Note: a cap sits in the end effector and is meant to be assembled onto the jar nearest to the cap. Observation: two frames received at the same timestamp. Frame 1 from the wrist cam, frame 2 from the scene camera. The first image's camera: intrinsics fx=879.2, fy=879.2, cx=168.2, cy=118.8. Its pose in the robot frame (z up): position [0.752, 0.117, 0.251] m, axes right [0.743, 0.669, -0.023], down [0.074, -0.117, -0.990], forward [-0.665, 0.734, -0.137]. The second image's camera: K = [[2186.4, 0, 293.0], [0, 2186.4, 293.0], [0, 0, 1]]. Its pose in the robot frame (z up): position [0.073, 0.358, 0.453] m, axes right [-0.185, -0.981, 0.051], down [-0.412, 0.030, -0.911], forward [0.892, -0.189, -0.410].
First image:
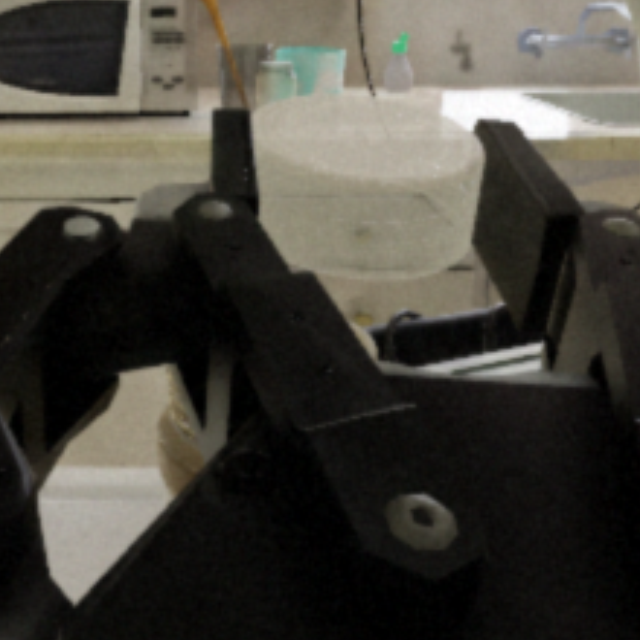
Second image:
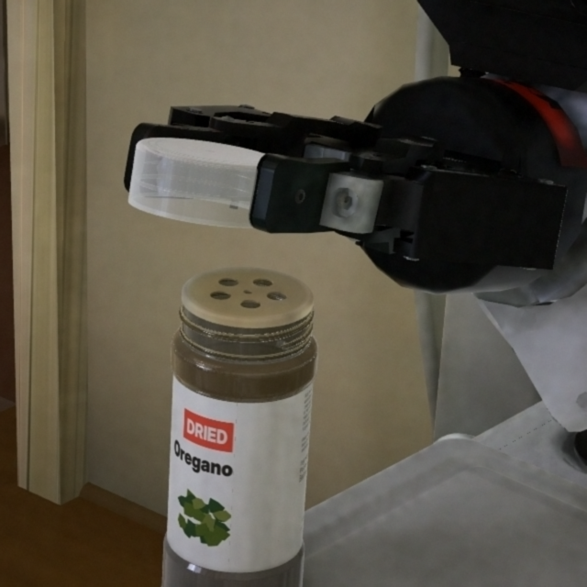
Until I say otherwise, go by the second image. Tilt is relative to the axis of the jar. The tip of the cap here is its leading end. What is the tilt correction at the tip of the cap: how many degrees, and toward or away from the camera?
13° away from the camera

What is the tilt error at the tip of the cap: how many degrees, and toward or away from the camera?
13° toward the camera

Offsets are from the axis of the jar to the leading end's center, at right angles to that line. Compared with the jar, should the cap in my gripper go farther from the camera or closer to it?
It should go closer to the camera.

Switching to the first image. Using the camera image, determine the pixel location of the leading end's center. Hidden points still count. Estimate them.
(351, 219)

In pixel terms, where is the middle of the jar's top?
(271, 340)

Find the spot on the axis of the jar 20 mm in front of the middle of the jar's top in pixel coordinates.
(270, 238)

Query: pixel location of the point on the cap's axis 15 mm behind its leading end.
(359, 147)

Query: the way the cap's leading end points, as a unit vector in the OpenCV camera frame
[-0.03, 0.93, 0.36]

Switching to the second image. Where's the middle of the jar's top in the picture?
(247, 291)

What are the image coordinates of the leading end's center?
(201, 211)

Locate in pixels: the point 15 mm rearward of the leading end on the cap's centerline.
(208, 161)

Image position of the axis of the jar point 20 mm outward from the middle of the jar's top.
(250, 229)

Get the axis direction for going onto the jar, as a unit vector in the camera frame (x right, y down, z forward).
[-0.05, 0.91, 0.41]

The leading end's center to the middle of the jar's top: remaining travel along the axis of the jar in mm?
22.3 mm

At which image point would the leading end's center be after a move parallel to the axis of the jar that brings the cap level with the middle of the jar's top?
(198, 280)

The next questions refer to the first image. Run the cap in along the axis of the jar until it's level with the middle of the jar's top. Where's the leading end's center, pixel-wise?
(350, 330)
